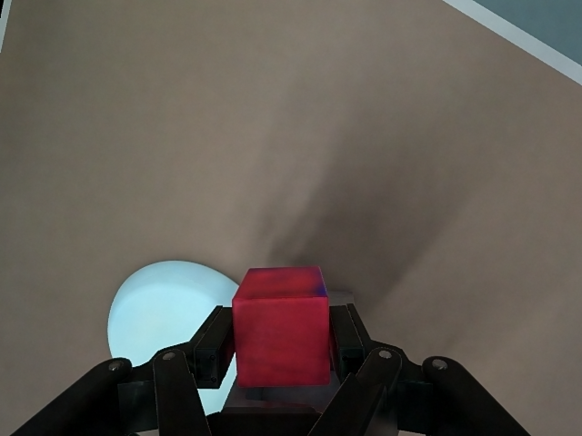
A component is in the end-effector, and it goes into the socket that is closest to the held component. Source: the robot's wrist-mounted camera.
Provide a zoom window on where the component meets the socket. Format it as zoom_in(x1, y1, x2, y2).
zoom_in(170, 166, 440, 436)
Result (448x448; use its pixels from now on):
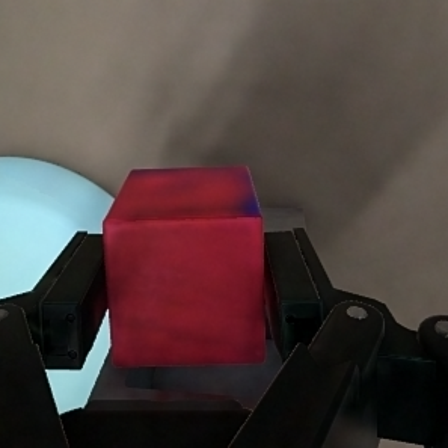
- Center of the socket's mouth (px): (213, 328)
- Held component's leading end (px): (191, 317)
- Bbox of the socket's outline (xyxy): [122, 279, 288, 400]
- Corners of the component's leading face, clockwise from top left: (136, 280), (251, 277), (266, 366), (111, 370)
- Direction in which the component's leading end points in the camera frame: [0.04, 0.99, 0.13]
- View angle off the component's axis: 55 deg
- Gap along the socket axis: 0.005 m
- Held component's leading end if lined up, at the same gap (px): (212, 316)
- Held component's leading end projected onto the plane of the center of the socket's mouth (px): (192, 328)
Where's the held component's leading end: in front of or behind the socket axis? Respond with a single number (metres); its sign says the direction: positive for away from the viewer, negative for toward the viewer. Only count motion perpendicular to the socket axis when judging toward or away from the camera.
+0.001
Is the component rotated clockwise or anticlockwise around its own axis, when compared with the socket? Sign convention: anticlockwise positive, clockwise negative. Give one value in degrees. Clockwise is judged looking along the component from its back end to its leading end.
+7
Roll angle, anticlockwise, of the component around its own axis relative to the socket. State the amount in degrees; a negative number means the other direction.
+7
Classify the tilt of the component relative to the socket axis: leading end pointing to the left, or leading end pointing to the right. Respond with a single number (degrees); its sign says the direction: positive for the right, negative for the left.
-1
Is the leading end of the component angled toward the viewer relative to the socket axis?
Yes
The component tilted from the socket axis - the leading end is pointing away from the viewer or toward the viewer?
Toward
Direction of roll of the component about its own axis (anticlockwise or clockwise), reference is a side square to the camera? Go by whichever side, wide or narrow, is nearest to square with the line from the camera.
Clockwise
